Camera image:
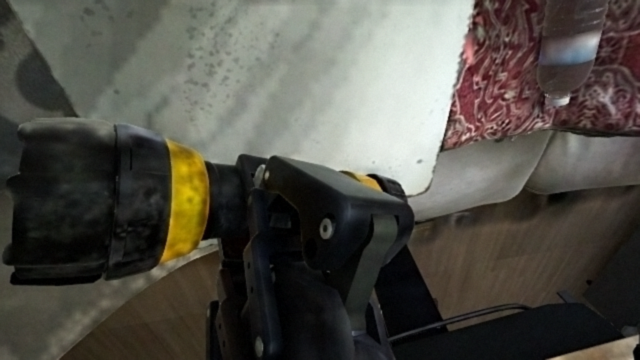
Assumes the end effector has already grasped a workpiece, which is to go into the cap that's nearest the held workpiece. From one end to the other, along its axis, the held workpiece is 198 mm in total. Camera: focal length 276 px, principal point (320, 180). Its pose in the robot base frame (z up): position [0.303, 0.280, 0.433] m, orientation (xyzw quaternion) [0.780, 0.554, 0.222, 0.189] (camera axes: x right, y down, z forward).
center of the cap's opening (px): (367, 203)
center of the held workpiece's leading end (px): (362, 202)
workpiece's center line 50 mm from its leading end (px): (317, 201)
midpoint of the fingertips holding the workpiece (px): (242, 189)
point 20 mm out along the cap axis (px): (348, 200)
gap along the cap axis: 8.1 mm
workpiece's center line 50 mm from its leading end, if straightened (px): (309, 196)
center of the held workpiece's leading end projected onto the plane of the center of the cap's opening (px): (369, 203)
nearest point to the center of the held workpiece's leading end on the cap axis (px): (360, 202)
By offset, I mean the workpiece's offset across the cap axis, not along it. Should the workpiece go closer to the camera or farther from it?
Farther
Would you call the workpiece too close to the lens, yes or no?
Yes
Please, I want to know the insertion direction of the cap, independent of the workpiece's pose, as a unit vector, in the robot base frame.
[0.62, 0.76, -0.21]
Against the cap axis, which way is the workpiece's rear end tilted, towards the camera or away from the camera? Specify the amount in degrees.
towards, 12 deg
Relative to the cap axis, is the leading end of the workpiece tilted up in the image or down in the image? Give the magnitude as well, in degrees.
up, 4 deg
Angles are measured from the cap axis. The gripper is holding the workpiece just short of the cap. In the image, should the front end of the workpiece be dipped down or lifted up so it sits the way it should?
down
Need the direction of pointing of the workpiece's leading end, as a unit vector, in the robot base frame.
[0.63, 0.66, -0.41]
